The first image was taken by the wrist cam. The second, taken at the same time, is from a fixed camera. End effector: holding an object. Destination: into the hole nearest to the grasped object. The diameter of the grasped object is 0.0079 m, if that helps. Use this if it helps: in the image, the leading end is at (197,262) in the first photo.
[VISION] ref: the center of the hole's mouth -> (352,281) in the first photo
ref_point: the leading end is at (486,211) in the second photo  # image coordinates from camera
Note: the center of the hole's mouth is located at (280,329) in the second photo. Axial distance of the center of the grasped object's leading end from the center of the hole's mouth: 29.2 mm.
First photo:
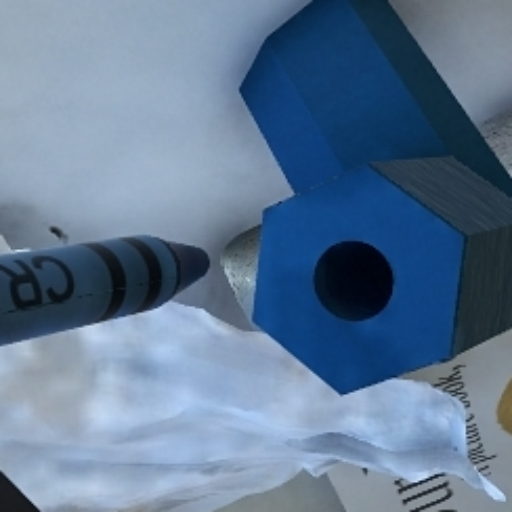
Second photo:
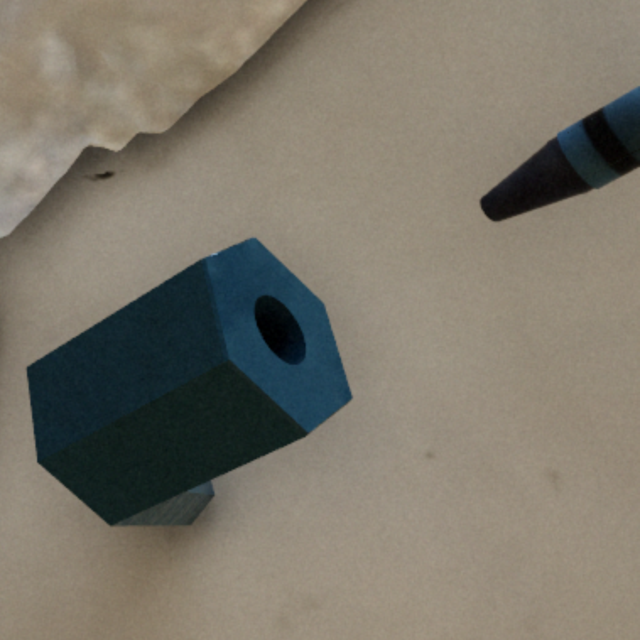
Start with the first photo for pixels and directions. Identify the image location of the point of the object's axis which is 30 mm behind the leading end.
(50,290)
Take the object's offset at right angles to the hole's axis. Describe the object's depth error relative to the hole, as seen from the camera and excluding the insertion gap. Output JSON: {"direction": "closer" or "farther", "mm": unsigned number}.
{"direction": "farther", "mm": 6}
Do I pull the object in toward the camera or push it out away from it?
Pull it in toward the camera, 6 mm.
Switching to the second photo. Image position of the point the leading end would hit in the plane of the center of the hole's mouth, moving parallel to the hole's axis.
(304,310)
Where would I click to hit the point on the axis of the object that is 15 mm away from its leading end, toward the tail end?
(598,149)
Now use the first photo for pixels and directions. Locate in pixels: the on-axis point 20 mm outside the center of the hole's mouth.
(291,298)
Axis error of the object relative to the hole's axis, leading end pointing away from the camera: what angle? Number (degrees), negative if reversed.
-1
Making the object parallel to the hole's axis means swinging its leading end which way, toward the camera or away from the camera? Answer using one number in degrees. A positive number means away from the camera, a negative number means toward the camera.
+1
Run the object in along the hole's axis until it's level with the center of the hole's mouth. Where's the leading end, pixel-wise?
(297,243)
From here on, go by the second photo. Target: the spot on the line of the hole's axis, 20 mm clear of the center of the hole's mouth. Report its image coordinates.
(404,262)
